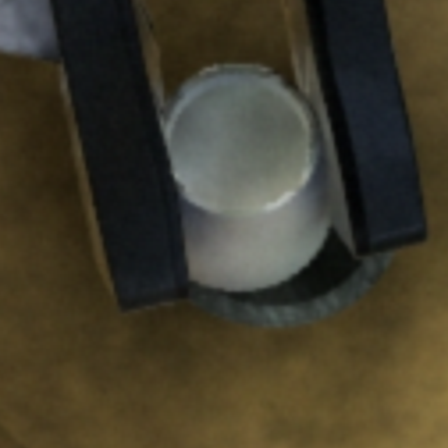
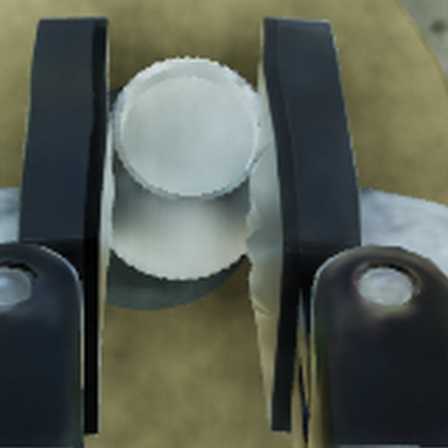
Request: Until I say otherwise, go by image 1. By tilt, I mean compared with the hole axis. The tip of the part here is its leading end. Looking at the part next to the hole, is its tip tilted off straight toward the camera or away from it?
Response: Its tip is tilted off away from the camera.

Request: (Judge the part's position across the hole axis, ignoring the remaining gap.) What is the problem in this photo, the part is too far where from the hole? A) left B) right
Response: A

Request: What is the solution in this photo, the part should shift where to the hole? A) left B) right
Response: B

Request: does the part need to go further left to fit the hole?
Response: no
